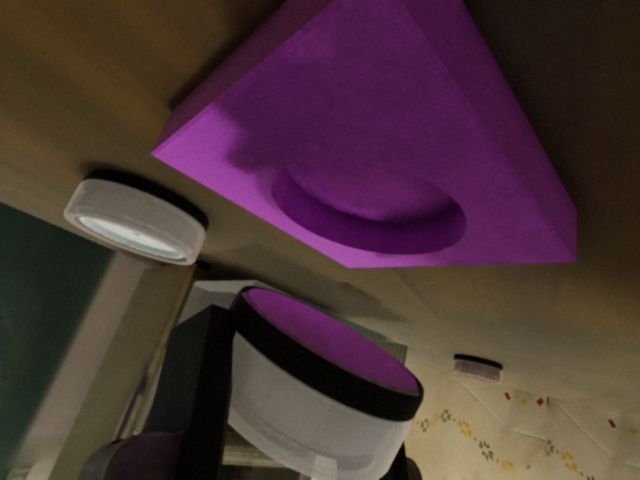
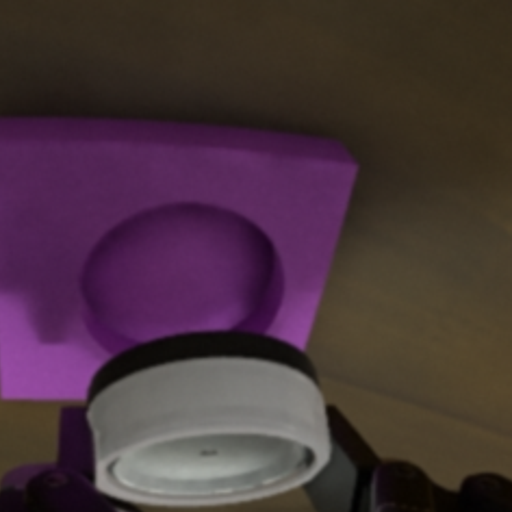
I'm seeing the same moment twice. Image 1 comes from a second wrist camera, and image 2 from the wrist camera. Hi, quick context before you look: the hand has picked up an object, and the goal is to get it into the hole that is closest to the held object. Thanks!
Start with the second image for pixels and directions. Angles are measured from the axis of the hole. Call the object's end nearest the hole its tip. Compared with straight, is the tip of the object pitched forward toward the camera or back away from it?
The tip is pitched forward toward the camera.
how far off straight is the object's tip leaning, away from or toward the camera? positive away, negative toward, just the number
-21°
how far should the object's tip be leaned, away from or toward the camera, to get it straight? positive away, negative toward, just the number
+21°
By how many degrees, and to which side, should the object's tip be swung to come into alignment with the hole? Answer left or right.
5 degrees, left
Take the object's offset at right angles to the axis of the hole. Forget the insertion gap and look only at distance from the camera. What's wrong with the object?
Too far from the camera.
